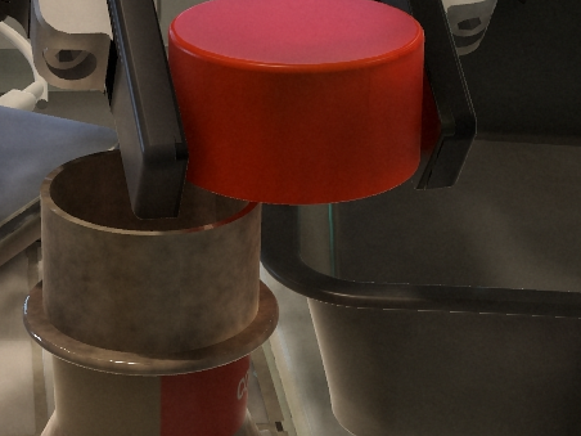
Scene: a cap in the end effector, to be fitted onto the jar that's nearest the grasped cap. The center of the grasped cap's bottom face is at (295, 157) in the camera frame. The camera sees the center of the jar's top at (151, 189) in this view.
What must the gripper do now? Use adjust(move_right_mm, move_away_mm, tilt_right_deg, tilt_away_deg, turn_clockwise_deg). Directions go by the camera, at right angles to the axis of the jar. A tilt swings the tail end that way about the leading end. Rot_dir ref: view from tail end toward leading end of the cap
adjust(-24.4, -0.6, 1, -1, 0)
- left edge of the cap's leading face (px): (170, 157)
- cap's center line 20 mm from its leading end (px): (296, 45)
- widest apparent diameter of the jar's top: 222 px
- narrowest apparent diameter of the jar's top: 88 px
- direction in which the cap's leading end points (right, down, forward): [-0.03, 0.91, 0.41]
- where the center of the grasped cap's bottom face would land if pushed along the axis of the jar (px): (294, 190)
